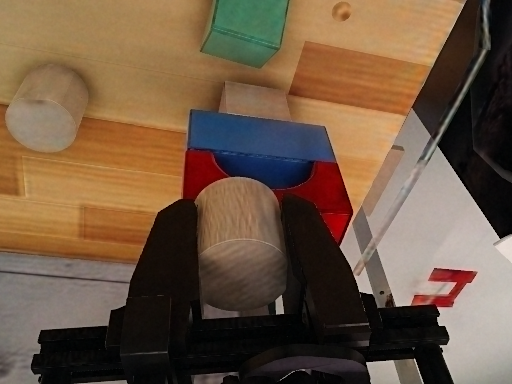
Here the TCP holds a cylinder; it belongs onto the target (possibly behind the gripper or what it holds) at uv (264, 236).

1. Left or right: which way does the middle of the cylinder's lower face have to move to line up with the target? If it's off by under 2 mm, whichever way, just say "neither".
right

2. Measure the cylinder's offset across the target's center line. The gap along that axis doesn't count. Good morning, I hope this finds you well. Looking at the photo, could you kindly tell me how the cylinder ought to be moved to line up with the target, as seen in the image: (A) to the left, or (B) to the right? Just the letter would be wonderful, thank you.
B

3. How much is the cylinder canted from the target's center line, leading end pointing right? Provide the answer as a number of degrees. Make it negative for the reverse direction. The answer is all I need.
-1

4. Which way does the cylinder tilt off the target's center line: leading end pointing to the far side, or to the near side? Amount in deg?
far side, 5°

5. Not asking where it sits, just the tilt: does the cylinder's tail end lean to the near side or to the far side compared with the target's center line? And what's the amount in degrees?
near side, 5°

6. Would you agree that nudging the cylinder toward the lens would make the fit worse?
Yes
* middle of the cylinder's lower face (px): [236, 211]
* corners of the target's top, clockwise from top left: [182, 201], [355, 213], [333, 267], [177, 259]
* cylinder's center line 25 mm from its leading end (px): [240, 266]
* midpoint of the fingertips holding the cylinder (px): [236, 219]
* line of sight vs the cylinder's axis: 38°
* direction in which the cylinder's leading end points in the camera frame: [-0.08, -0.59, 0.81]
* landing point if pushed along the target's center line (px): [235, 198]
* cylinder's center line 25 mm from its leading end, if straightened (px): [240, 272]
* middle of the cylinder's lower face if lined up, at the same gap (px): [265, 250]
